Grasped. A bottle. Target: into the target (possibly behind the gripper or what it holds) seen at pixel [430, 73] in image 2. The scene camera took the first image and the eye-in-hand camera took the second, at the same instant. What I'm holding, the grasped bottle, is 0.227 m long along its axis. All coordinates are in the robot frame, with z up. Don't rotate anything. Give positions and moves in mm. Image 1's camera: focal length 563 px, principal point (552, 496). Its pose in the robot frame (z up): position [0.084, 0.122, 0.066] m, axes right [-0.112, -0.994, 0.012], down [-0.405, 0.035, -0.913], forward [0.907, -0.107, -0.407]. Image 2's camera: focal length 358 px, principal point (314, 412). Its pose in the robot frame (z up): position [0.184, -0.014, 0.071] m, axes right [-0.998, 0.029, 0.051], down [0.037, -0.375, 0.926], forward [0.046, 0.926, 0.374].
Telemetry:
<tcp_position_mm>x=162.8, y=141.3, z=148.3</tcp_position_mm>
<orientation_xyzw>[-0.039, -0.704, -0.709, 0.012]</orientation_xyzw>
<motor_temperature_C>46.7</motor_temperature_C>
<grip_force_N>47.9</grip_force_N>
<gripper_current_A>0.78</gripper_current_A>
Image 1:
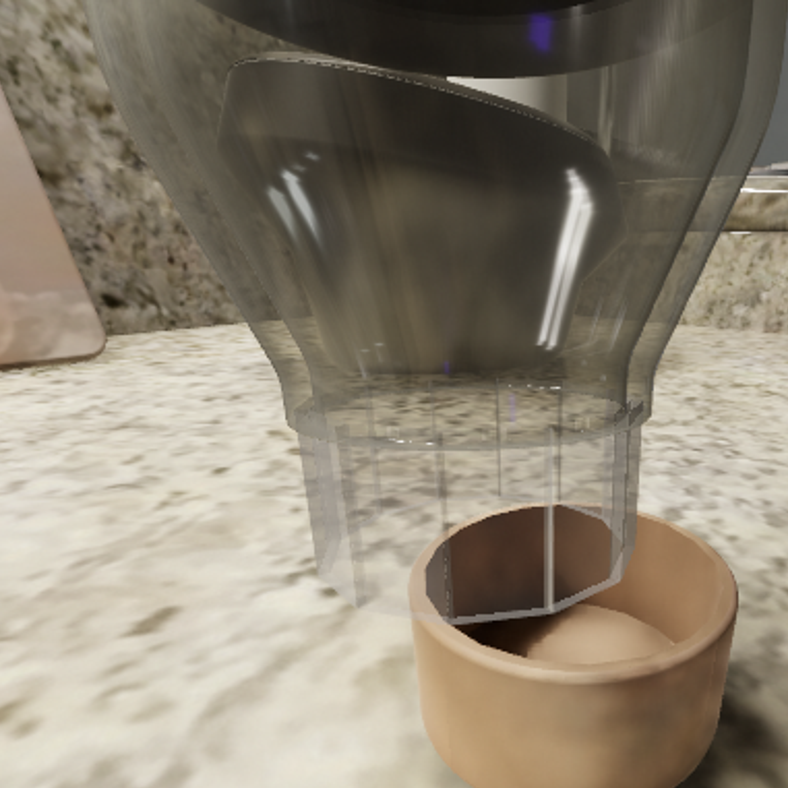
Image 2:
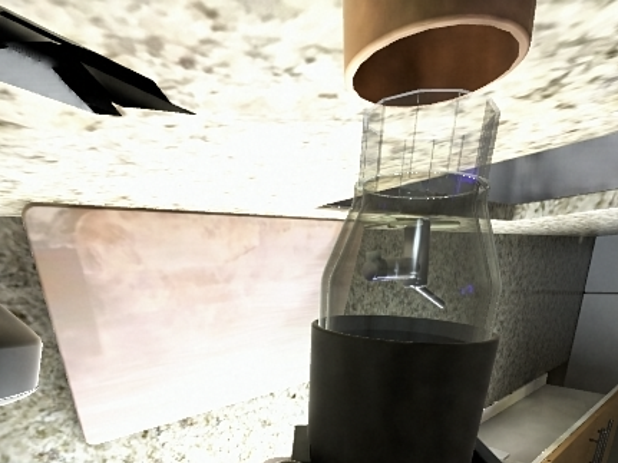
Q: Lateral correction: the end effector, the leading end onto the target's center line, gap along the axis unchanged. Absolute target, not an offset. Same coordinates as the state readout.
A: x=165.9, y=128.5, z=148.3

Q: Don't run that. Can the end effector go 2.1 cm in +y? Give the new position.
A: x=162.8, y=162.3, z=148.3
